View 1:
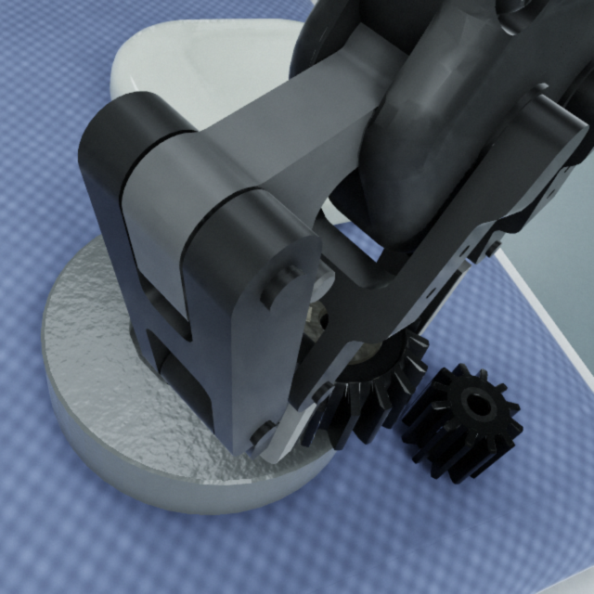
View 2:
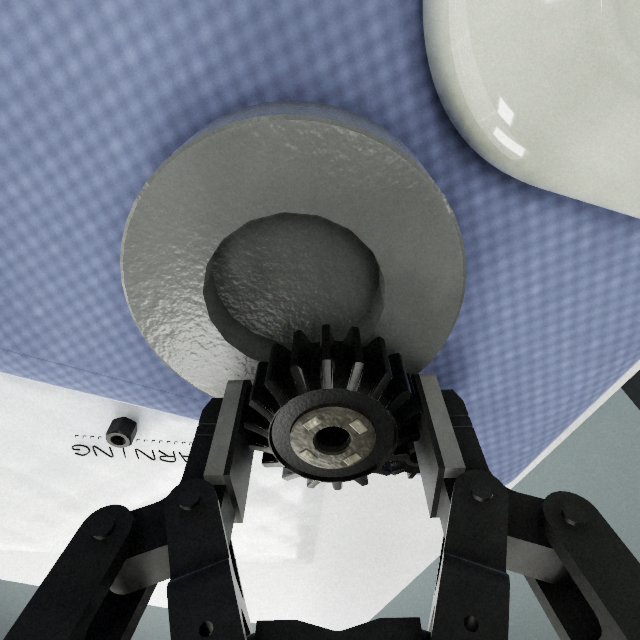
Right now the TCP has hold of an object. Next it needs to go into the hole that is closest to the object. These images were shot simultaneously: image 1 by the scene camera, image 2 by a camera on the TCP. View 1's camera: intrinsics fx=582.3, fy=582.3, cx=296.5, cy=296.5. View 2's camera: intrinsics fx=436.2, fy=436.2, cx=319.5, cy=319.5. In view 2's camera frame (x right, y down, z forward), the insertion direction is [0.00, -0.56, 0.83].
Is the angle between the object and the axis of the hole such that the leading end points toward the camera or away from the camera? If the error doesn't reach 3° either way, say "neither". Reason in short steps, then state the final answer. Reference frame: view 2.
Leading end at [331, 390]
20 mm back along its center line: [332, 434]
If it were straight, that would be at [333, 437]
The difference has a component of 3.0 px toward the camera
At about 2.31 px/mm, that's 3.0 / 2.31 = 1.3 mm
Its tail end leans asin(1.3 / 20) = 4° that way, so its leading end points away from the camera
Final answer: Away
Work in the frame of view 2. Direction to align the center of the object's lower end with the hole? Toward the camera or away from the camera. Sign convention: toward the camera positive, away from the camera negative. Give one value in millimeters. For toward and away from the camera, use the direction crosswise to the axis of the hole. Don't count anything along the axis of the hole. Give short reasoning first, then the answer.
View 2: leading end at [331, 390], hole at [294, 299]
View 1: leading end at [321, 369], hole at [220, 321]
Let g be the gap along the axis, d the offset away from view 2's camera, and s the offset to the right in view 2
s ≈ 12.0 mm
In view 2 it looks 28.8 mm out along the axis: 0.53 g + 0.85 d - 0.07 s = 28.8
In view 1 it looks -7.3 mm out along the axis: 0.6 g - 0.54 d + 0.59 s = -7.3
Solving: g = 4.8 mm, d = 31.9 mm
Final answer: 31.9
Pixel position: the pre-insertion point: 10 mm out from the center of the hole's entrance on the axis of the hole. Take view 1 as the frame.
[225, 301]
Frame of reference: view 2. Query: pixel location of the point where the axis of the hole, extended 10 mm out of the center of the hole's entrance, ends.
[293, 318]
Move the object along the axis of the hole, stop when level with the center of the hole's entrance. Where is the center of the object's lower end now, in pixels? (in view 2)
[331, 380]
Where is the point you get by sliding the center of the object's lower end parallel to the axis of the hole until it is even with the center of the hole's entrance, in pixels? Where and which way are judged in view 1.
[317, 378]
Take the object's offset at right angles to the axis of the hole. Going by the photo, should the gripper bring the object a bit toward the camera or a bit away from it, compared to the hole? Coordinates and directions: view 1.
A bit away from the camera, 7.8 mm.
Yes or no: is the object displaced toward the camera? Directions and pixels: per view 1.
Yes
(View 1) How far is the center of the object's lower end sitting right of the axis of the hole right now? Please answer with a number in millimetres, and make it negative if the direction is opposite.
33.2
